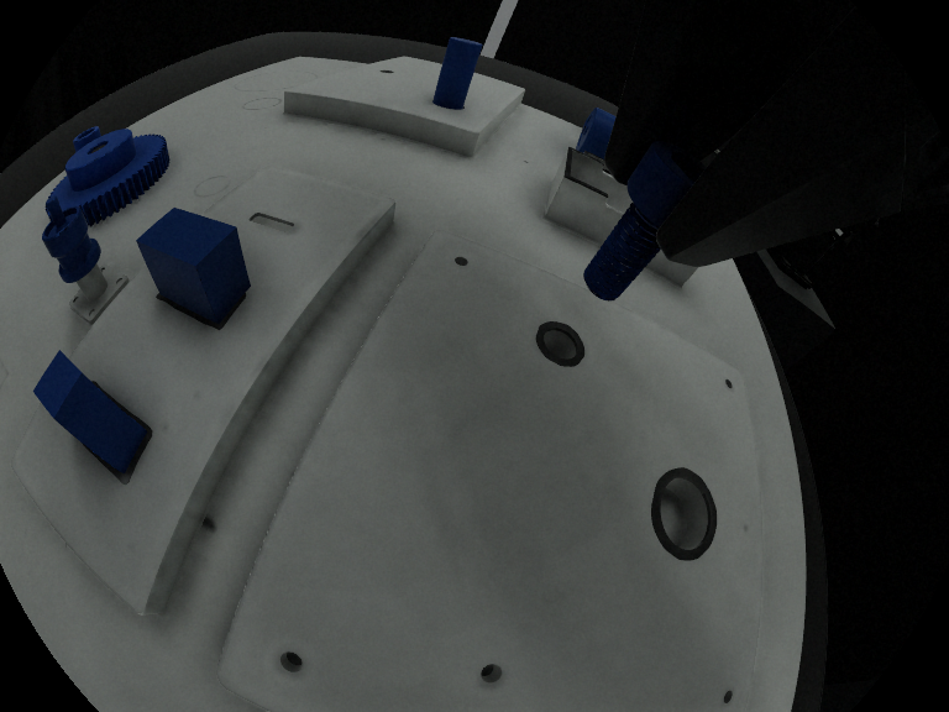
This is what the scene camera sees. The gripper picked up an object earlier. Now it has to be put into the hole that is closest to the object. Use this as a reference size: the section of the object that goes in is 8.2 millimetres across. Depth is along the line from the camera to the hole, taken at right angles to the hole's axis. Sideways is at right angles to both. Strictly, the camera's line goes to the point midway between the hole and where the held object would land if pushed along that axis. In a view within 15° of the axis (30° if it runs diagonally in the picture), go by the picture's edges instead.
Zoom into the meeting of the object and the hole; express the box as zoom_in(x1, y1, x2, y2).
zoom_in(440, 110, 750, 420)
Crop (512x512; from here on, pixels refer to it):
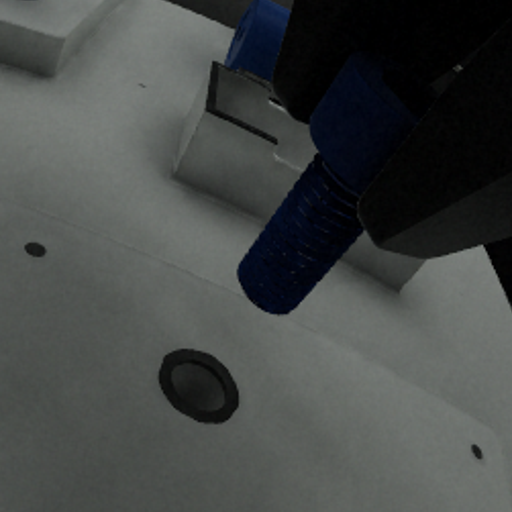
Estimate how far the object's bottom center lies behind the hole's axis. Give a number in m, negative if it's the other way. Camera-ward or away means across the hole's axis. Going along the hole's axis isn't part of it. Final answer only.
-0.0025
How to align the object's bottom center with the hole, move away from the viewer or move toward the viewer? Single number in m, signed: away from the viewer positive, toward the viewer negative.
0.0025
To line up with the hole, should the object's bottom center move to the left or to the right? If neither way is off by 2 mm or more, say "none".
none
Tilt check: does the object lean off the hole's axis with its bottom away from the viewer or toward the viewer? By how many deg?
9° away
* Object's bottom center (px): [266, 286]
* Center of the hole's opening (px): [200, 384]
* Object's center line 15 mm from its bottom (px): [336, 199]
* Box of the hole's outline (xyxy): [171, 359, 227, 411]
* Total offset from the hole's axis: 0.0025 m
